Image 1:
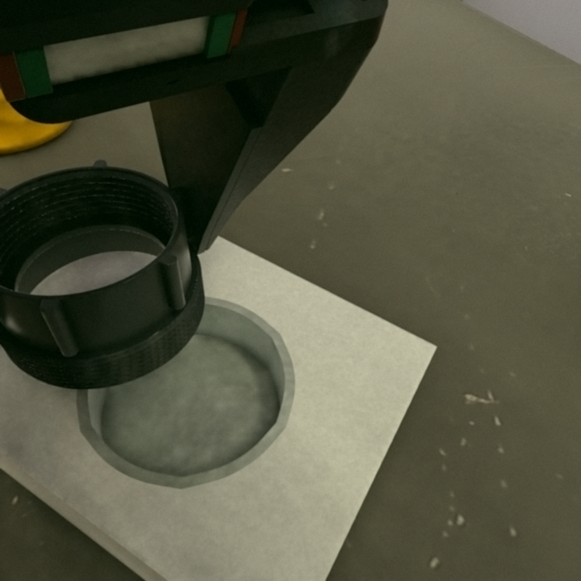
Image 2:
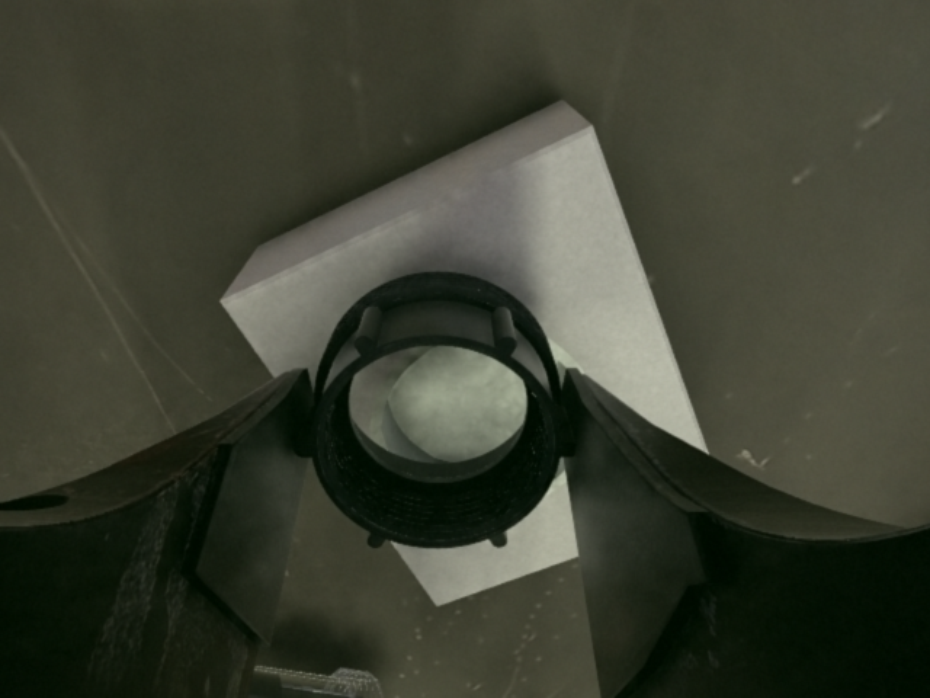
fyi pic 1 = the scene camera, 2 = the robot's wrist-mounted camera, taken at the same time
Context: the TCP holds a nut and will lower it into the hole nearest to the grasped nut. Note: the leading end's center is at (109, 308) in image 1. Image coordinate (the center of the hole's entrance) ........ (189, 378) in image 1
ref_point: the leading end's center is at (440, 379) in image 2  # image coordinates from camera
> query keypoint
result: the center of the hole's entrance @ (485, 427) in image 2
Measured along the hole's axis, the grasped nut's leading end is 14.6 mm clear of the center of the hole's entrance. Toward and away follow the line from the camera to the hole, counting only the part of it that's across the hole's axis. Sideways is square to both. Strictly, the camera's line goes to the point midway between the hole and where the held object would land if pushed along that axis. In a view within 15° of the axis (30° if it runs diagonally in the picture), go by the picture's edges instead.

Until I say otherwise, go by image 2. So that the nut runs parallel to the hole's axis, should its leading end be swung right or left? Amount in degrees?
0.8 degrees left
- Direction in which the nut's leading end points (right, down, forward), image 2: [-0.02, -0.41, 0.91]
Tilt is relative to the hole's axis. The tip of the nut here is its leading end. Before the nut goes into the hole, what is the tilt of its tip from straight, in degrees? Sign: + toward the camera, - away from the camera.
-4.1°
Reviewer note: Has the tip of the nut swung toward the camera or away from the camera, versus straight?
The tip has swung 4.1° away from the camera.
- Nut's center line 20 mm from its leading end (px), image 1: (92, 259)
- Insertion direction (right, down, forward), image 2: [-0.04, -0.48, 0.88]
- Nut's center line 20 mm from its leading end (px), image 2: (439, 421)
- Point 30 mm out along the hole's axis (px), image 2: (492, 497)
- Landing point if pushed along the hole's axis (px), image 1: (118, 337)
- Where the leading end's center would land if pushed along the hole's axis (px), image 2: (440, 351)
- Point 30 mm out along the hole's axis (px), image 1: (182, 318)
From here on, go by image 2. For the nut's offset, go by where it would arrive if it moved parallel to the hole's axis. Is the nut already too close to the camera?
Yes
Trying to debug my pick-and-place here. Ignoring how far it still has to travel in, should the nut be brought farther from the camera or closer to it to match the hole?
Farther
